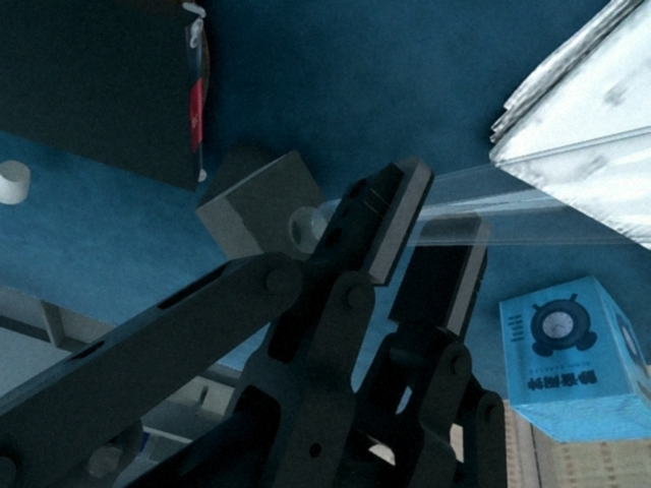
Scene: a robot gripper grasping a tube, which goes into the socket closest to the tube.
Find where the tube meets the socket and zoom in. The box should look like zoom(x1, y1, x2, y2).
zoom(260, 180, 370, 290)
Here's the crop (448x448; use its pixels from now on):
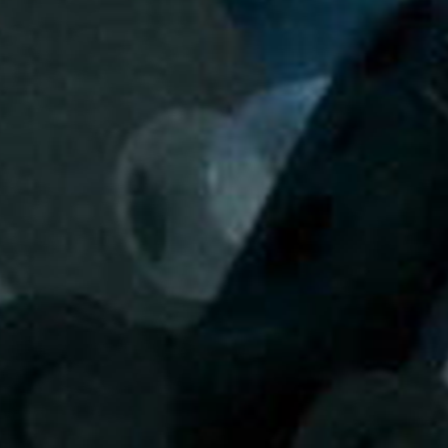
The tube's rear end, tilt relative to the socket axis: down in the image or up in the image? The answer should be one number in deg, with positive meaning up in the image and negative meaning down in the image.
-3
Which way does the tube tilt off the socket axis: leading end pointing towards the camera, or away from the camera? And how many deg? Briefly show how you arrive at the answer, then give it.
If it were straight, the tube would be seen about 38° from end-on
It's seen about 28° from end-on
Its rear end leans 38 - 28 = 10° towards the camera, so its leading end points away from the camera
So: 10° away
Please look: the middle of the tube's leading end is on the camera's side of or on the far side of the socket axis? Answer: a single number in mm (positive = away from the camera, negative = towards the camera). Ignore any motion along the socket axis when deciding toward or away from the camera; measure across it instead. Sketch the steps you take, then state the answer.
Leading end at (286, 180), socket at (198, 202)
Gap along the axis ≈ 21.4 mm
Pushed straight in, it lands at (177, 203)
Its miss has a component of 20.3 px towards the camera
Scale that way ≈ 6.86 px/mm
Offset = 20.3 / 6.86 = 3.0 mm
So: -3.0
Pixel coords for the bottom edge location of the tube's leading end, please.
(303, 268)
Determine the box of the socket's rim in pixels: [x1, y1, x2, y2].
[123, 116, 267, 289]
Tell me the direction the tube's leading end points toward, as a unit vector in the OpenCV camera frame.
[-0.46, 0.01, 0.89]
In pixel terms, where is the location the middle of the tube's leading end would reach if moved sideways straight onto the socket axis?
(307, 179)
